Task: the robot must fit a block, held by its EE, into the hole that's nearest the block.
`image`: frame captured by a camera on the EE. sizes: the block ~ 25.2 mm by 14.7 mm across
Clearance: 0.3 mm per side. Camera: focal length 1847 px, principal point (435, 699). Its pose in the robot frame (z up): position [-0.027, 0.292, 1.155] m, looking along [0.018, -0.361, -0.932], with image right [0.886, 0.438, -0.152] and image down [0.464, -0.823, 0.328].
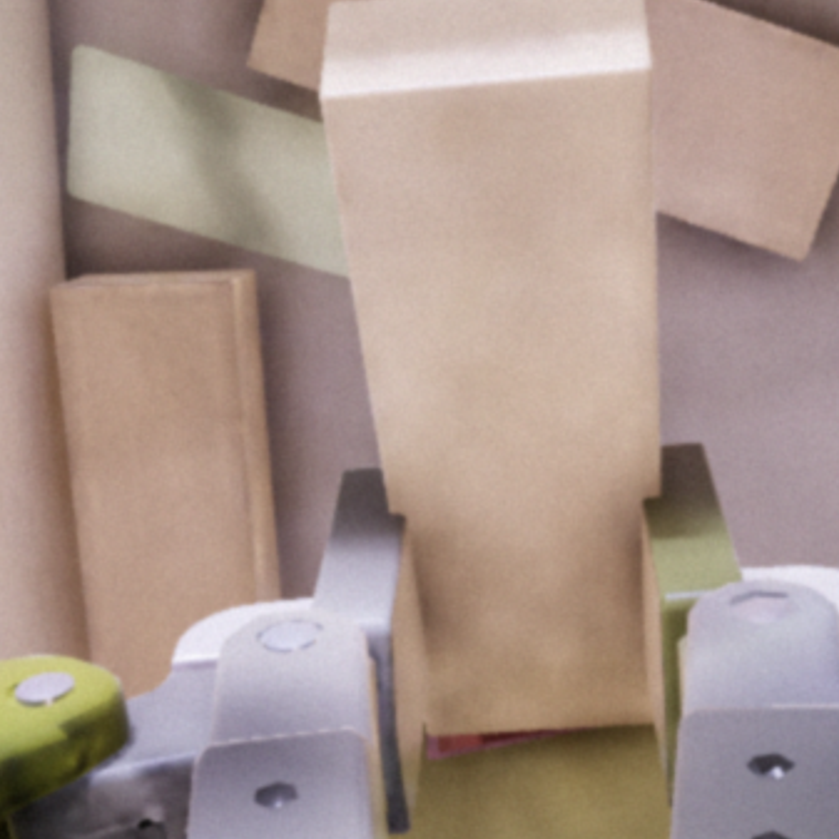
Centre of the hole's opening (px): (548, 675)
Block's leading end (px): (544, 680)
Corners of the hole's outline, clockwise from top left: (435, 646), (657, 599), (670, 706), (438, 753)
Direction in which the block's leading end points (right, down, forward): [0.11, 0.66, 0.74]
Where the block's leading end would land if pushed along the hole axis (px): (550, 695)
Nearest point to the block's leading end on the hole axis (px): (542, 660)
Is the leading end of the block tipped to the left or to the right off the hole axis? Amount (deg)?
Left, 12°
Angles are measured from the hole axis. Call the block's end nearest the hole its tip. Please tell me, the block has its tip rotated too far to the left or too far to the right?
Too far to the left.
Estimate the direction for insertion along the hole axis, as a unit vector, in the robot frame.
[0.55, -0.63, -0.55]
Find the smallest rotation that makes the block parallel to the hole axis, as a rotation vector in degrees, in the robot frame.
[7, -2, 9]
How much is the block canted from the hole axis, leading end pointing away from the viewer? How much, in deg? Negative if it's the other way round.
0
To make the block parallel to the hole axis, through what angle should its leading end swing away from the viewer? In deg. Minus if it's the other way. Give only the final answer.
0
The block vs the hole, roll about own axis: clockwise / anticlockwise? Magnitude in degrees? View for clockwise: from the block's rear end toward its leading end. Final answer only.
Clockwise, 1°
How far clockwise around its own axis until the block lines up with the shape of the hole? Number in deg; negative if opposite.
-1
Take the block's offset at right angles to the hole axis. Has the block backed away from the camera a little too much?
No
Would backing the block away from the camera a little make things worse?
No
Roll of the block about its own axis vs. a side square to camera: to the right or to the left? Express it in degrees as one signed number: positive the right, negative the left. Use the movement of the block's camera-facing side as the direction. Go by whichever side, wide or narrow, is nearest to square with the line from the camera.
-2
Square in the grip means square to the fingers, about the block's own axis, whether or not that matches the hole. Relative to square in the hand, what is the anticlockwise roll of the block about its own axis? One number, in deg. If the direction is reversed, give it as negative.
-1
